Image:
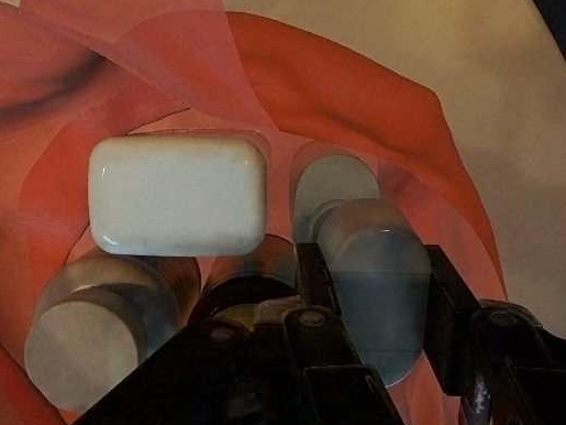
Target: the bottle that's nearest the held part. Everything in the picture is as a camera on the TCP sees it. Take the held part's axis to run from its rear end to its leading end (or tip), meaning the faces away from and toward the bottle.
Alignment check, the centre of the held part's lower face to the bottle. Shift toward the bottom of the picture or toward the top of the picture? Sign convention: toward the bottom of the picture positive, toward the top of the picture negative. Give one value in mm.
-9.3

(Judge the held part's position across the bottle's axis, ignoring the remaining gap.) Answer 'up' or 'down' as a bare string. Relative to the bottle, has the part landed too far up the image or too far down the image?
down

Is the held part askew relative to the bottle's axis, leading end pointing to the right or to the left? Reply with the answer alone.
Left

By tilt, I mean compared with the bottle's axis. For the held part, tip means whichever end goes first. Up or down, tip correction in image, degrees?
Down 11°
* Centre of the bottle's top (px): (342, 236)
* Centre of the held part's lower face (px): (362, 274)
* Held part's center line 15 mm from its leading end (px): (372, 301)
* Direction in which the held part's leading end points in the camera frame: [0.01, -0.29, 0.96]

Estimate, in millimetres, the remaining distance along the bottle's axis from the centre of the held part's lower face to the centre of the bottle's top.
Can't tell exactly from nearly end-on: probably 0 to 18 mm. A side view would settle it.
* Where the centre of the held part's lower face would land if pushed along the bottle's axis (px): (359, 269)
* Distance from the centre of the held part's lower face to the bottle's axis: 10.6 mm
